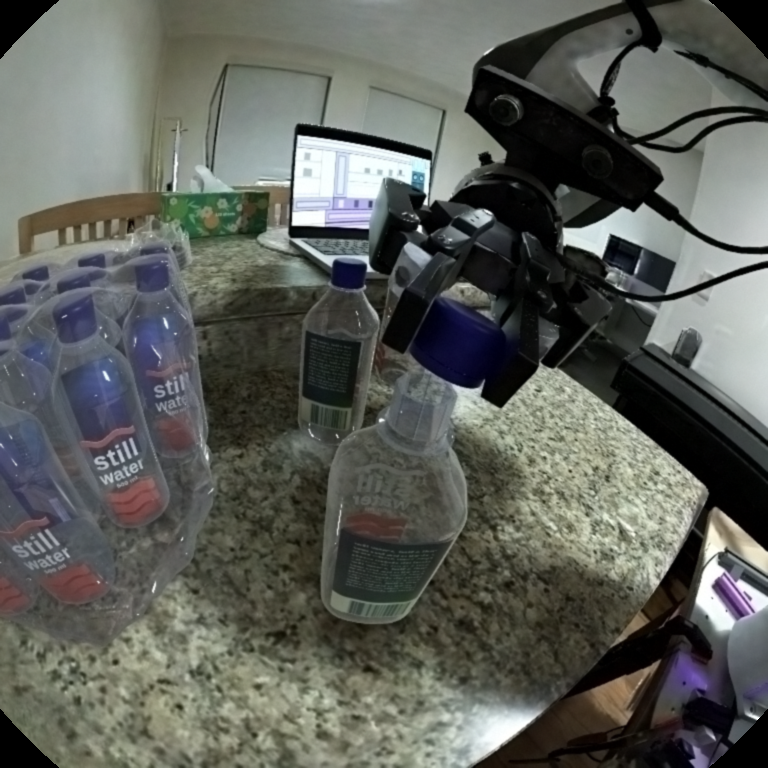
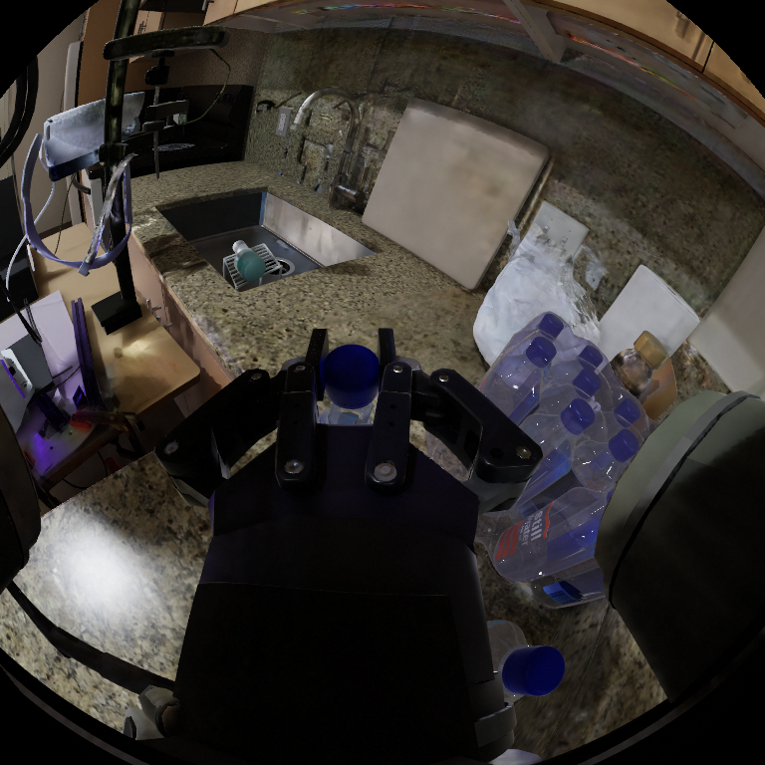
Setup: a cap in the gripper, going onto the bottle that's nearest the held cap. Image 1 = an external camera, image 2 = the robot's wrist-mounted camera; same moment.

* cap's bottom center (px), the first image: (444, 364)
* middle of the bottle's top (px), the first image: (427, 387)
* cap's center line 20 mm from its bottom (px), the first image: (472, 315)
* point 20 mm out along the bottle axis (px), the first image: (440, 340)
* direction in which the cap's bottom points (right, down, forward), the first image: [-0.41, 0.81, 0.42]
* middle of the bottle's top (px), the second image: (354, 403)
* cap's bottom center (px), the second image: (351, 386)
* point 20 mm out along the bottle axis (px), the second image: (362, 380)
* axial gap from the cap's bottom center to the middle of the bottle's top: 12.2 mm
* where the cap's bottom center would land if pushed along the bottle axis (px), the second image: (347, 399)
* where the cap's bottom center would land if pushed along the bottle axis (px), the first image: (436, 393)
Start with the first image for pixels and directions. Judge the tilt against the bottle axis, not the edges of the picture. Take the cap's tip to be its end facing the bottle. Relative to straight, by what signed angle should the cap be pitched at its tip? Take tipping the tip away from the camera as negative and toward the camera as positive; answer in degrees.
-8.3°
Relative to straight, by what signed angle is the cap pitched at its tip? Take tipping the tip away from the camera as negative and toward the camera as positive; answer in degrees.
+8.3°
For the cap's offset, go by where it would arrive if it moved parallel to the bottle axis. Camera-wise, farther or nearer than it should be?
Nearer
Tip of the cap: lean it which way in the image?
Right
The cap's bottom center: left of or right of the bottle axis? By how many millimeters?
right, 3.9 mm
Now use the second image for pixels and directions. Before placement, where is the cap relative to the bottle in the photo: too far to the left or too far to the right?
It's too far to the left.
